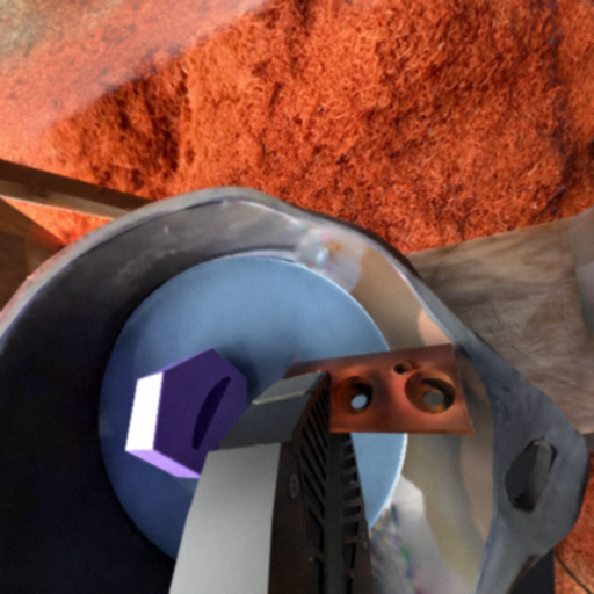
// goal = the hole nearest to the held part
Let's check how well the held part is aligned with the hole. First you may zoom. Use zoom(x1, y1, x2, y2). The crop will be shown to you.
zoom(120, 210, 490, 580)
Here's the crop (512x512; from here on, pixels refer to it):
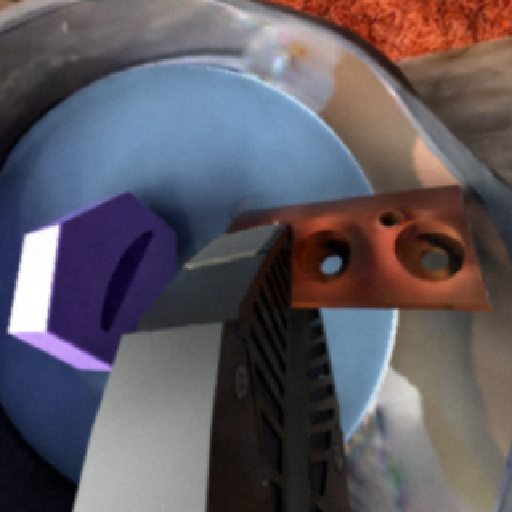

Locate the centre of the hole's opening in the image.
(125, 271)

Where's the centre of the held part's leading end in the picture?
(225, 249)

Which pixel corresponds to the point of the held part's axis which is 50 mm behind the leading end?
(369, 240)

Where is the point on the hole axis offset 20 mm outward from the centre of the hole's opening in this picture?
(164, 265)

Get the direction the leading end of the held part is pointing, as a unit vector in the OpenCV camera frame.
[-0.85, 0.23, 0.47]

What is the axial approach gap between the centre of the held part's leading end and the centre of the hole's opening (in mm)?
31.3 mm

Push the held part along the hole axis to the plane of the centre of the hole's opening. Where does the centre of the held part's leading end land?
(163, 260)

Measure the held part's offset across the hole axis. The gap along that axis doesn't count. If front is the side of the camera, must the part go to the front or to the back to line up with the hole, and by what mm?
To the front, 18.4 mm.

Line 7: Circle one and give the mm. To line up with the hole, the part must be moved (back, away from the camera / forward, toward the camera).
Forward, toward the camera, 18.4 mm

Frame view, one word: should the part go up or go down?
down

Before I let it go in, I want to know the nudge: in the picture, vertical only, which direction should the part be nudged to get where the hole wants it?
Down

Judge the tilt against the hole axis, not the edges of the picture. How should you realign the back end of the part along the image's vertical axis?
Tilt it up

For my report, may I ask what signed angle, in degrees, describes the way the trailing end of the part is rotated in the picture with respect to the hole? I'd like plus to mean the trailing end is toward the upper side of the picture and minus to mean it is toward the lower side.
-5°

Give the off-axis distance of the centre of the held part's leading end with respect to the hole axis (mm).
18.4 mm
